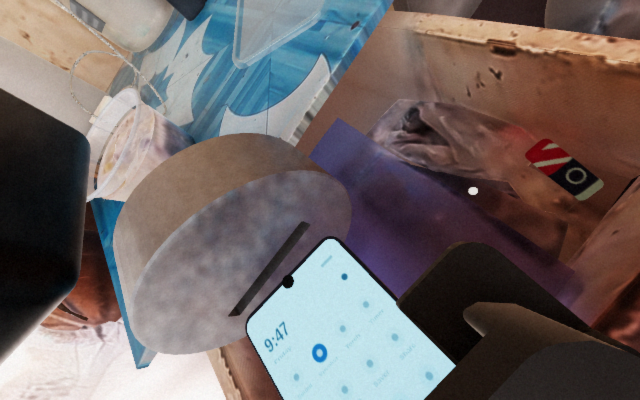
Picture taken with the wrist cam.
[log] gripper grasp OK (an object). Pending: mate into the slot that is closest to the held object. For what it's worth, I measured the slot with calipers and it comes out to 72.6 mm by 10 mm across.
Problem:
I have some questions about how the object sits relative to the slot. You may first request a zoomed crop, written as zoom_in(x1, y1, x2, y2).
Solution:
zoom_in(150, 70, 480, 400)
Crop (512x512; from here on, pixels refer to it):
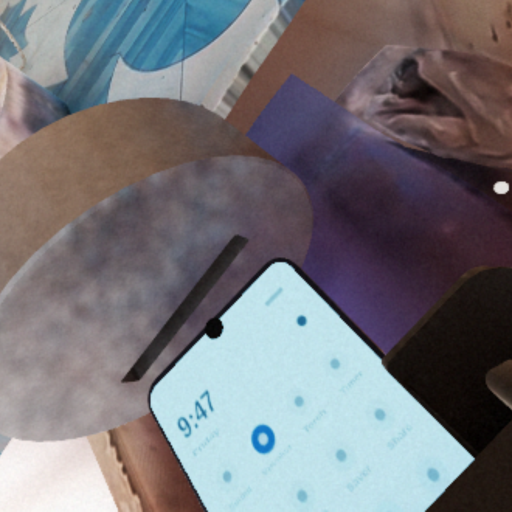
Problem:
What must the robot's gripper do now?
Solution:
Tilt the object's tail end 4° toward the viewer, pivoting on its leading end. Turn it 8° anticlockwise, as seen from its tail end. Move the object 6.3 mm to the left and 2.2 mm away from the viewer. Then guide it straight in.
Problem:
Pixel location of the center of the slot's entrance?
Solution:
(184, 311)
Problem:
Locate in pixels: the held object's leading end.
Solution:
(214, 321)
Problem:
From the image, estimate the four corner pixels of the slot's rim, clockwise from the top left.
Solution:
(235, 233), (249, 239), (139, 381), (119, 383)
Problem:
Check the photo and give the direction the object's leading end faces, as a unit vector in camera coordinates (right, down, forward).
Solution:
[-0.62, -0.59, 0.51]
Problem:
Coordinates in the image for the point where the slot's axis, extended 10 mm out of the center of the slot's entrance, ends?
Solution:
(198, 330)
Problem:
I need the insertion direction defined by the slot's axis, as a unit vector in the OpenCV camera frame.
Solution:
[-0.61, -0.55, 0.57]
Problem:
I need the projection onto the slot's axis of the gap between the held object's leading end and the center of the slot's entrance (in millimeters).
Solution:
12.3 mm
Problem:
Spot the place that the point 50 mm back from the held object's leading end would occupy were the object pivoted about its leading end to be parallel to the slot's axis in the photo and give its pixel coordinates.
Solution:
(308, 447)
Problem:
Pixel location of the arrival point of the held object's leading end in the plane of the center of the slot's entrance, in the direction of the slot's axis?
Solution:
(196, 298)
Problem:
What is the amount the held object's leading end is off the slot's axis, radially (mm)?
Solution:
6.7 mm
